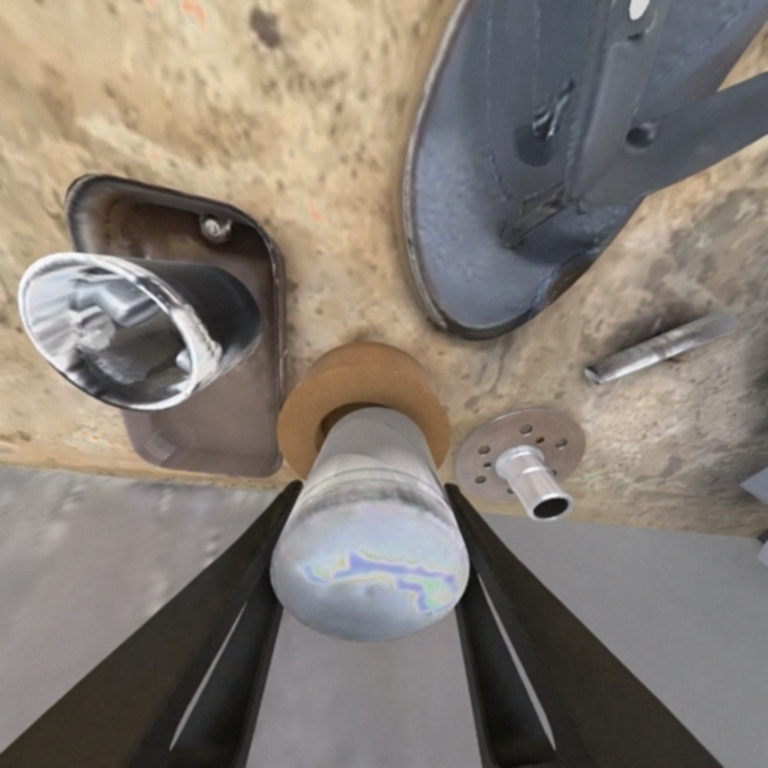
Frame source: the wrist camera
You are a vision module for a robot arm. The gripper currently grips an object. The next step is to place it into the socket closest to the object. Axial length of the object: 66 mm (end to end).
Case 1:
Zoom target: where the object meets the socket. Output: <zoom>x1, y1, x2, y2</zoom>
<zoom>190, 370, 560, 740</zoom>
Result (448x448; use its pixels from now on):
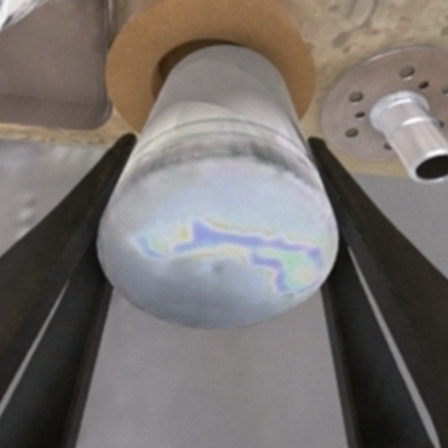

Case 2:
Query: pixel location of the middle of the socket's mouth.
(211, 91)

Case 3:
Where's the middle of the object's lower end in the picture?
(225, 105)

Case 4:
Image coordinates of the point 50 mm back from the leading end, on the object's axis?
(223, 210)

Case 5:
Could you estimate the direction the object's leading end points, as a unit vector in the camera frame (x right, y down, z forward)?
[-0.02, -0.30, 0.95]

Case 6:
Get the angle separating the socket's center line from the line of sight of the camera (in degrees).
43°

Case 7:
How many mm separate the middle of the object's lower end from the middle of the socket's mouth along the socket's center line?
10 mm

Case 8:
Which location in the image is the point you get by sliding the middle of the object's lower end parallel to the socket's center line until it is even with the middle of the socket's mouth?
(225, 90)

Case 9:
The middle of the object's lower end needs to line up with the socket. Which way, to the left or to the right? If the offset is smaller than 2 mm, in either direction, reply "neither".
left

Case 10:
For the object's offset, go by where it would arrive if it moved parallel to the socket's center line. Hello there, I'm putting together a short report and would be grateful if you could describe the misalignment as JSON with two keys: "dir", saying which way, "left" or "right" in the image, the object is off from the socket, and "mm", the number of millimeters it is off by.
{"dir": "right", "mm": 7}

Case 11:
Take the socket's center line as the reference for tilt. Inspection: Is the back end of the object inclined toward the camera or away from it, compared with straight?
The back end is inclined 10° toward the camera.
